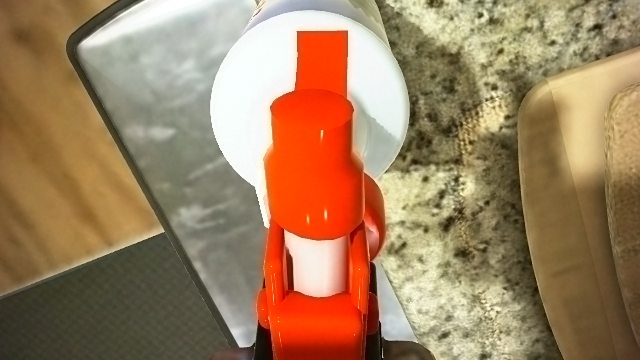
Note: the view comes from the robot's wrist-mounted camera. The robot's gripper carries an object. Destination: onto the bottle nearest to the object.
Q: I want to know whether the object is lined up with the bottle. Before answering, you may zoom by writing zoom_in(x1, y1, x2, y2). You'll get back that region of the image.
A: zoom_in(130, 0, 490, 360)
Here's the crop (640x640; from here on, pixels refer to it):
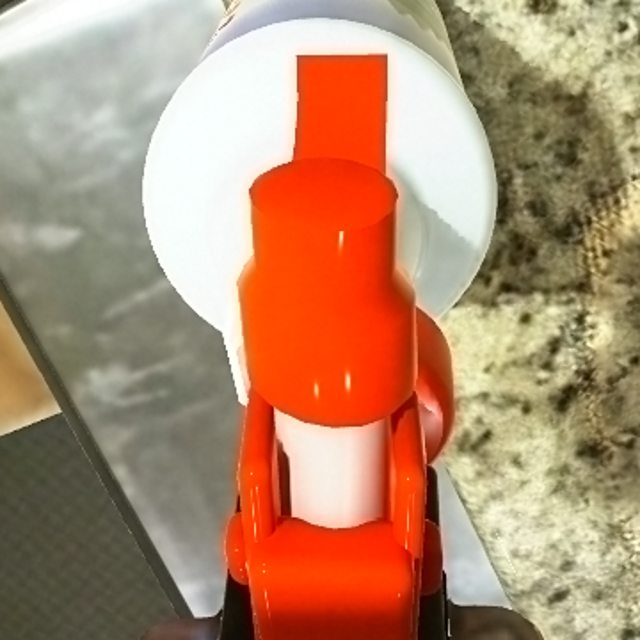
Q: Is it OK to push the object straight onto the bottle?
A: No. Tilt the object's rear end 12° nearer to the camera, pivoting on its leading end. Shift the object 8.8 mm to the left and 3.4 mm further from the camera. Then guide it straight on.
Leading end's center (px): (355, 367)
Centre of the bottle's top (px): (304, 364)
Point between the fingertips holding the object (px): (345, 517)
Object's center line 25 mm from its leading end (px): (351, 468)
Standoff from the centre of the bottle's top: 6.7 mm
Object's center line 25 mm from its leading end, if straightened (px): (354, 441)
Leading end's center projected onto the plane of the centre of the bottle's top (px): (355, 350)
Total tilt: 12°
